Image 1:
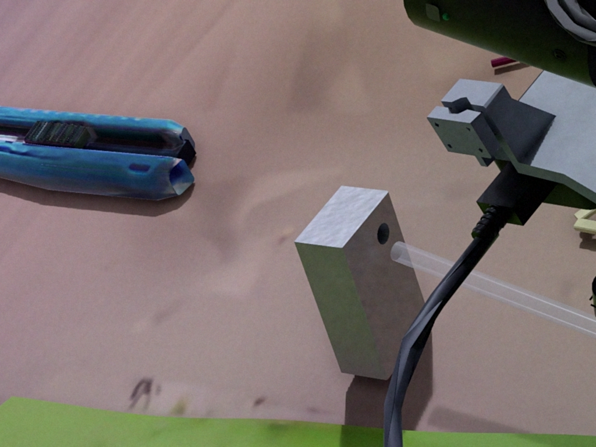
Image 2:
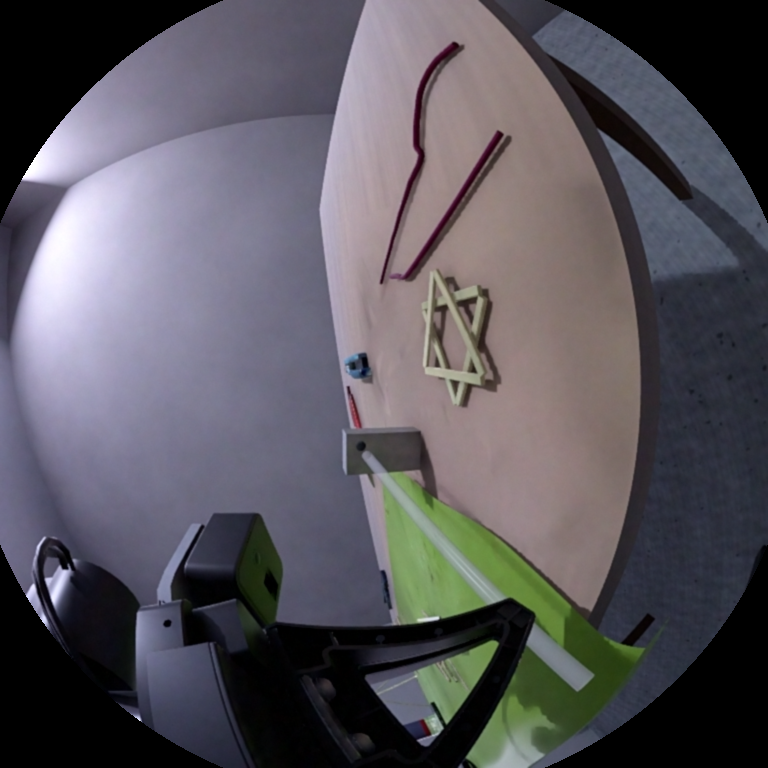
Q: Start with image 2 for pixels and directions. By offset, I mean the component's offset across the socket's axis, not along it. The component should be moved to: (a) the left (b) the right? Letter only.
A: a
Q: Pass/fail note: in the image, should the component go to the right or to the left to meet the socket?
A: To the left
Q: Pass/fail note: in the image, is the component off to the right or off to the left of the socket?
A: Off to the right
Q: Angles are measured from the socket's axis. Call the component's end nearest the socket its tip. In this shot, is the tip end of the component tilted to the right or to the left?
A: It's tilted to the left.
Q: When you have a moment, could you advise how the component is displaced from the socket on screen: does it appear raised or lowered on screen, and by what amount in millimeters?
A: Lowered, 5.3 mm
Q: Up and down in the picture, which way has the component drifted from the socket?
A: Down
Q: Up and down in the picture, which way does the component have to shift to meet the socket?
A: Up
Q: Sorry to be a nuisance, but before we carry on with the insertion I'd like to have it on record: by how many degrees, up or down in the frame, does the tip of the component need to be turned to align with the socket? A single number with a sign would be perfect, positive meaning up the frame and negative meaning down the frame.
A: -9°
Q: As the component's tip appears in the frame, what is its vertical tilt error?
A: Tip tilted up
